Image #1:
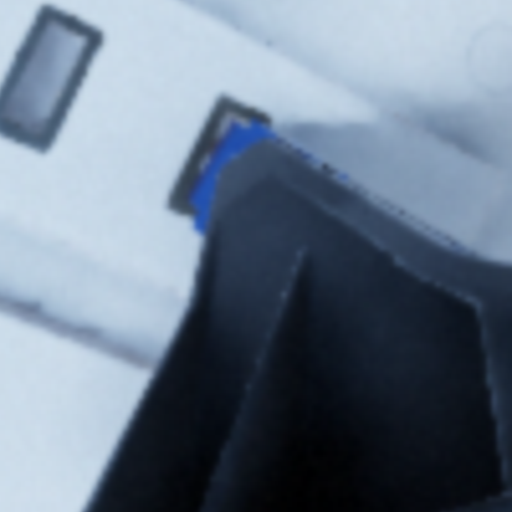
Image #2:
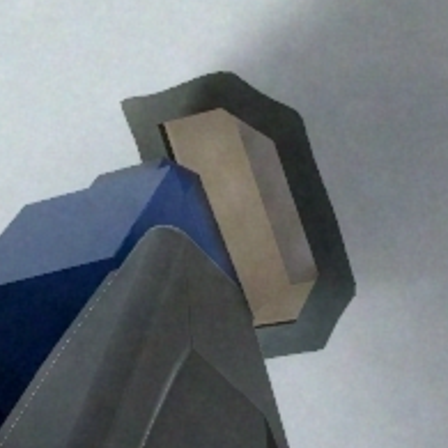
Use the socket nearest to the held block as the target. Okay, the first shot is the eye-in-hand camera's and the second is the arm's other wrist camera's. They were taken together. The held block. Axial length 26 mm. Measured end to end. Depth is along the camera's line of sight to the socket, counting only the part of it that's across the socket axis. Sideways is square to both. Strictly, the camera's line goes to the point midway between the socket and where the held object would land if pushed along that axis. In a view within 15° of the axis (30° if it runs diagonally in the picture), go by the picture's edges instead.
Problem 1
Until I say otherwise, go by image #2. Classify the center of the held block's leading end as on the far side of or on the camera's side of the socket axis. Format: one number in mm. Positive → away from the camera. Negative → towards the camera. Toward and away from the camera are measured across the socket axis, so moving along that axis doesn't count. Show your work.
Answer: Image #2: leading end at [179, 257], socket at [244, 220]
Image #1: leading end at [226, 167], socket at [228, 167]
Let g be the gap along the axis, d the offset away from image #2's camera, and s the offset downward in image #2
s ≈ -0.4 mm
In image #2 it looks 5.8 mm out along the axis: 0.56 g + 0.83 d = 5.8
In image #1 it looks -0.2 mm out along the axis: 0.25 g - 0.94 d + 0.23 s = -0.2
Solving: g = 7.3 mm, d = 2.1 mm
So: 2.1

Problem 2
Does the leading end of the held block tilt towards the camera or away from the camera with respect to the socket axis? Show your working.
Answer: Leading end at [179, 257]
10 mm back along its center line: [148, 313]
If it were straight, that would be at [112, 302]
The difference has a component of 20.4 px towards the camera
At about 10.63 px/mm, that's 20.4 / 10.63 = 1.9 mm
Its rear end leans asin(1.9 / 10) = 11° that way, so its leading end points away from the camera
So: Away

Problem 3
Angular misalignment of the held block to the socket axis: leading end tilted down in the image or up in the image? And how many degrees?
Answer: Up, 12°

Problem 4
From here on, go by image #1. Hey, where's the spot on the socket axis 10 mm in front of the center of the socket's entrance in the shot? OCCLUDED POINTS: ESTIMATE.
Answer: [241, 172]

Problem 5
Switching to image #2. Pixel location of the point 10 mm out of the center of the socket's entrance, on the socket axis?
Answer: [183, 261]

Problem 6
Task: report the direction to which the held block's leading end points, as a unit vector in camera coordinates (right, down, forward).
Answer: [0.33, -0.31, 0.89]

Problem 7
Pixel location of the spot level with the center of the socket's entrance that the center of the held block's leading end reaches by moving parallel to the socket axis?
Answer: [223, 228]

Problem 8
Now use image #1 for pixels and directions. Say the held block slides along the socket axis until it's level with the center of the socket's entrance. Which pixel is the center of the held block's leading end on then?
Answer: [217, 163]

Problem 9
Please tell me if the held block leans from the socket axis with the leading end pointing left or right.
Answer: Left
